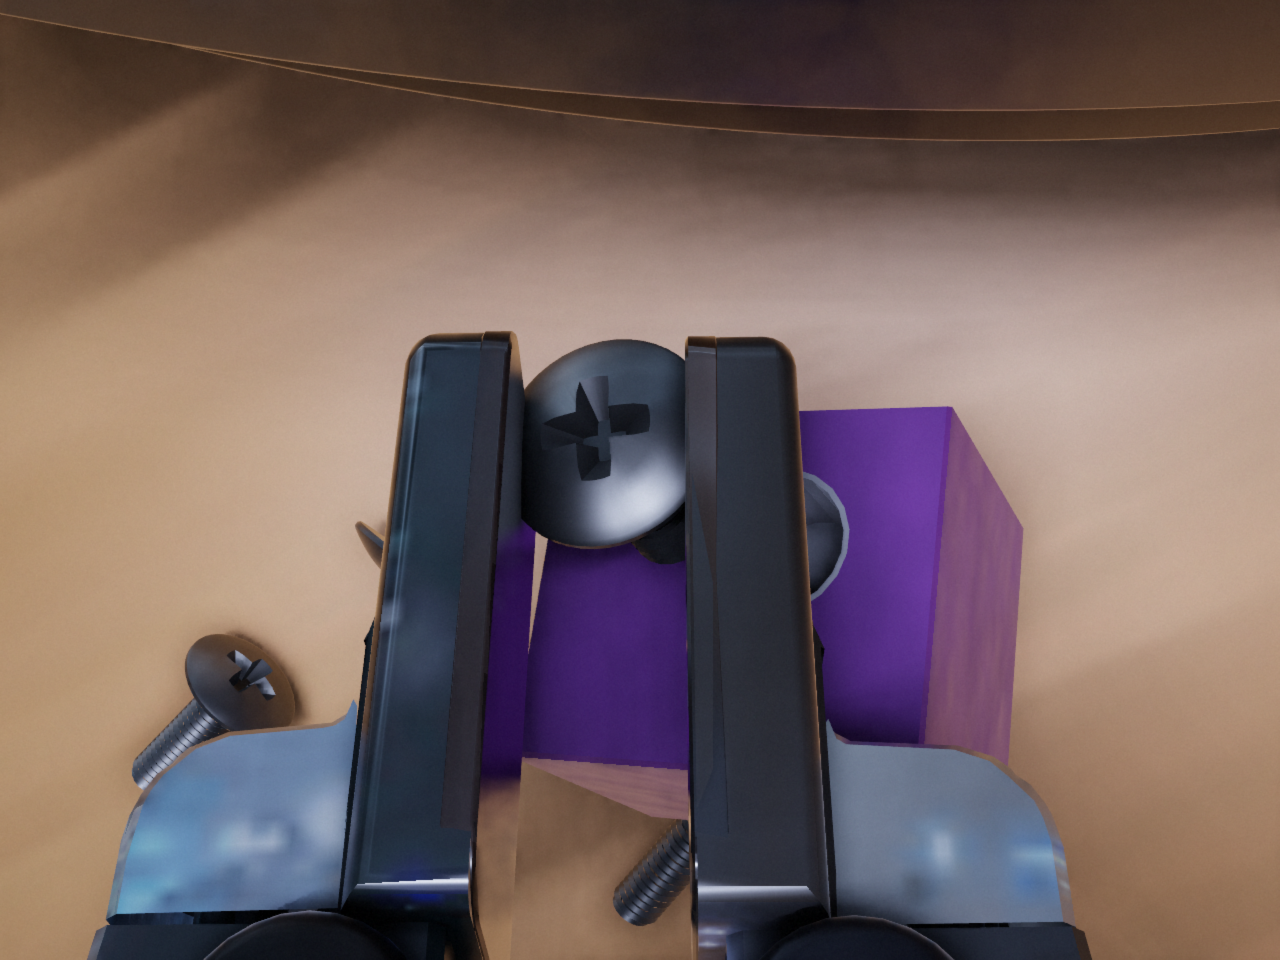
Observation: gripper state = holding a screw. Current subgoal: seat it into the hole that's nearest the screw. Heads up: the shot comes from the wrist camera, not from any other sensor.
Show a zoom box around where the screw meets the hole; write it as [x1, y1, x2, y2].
[450, 290, 990, 830]
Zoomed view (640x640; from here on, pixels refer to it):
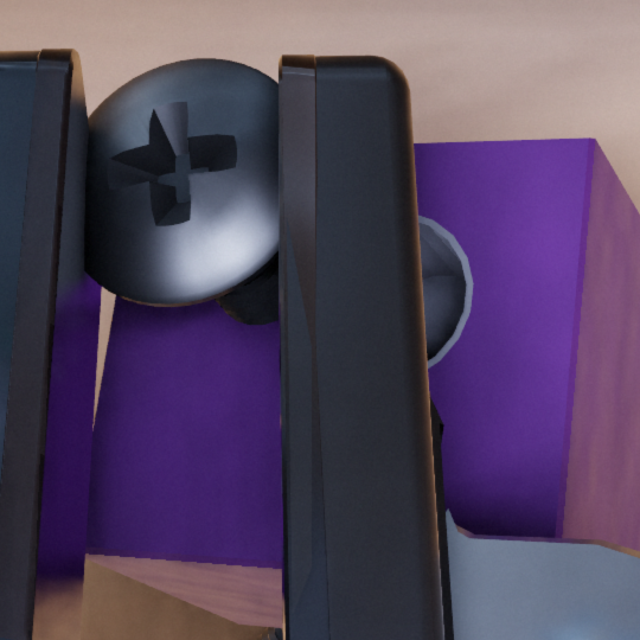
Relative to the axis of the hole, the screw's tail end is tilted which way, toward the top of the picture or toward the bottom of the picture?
up
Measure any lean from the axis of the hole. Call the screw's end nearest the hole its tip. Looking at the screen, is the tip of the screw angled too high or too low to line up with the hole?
Too low
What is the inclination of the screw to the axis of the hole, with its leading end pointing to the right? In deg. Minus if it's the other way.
-6
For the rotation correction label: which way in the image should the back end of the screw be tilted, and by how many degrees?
Left, 6°
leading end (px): x=267, y=286
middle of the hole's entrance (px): x=384, y=297
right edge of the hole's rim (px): x=466, y=284
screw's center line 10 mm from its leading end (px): x=218, y=222
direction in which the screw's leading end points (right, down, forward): [0.31, 0.40, 0.86]
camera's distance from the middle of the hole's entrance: 11.6 cm
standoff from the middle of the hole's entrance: 4 mm
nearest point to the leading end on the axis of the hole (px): x=363, y=276
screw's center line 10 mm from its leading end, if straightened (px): x=201, y=230
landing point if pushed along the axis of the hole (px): x=290, y=305
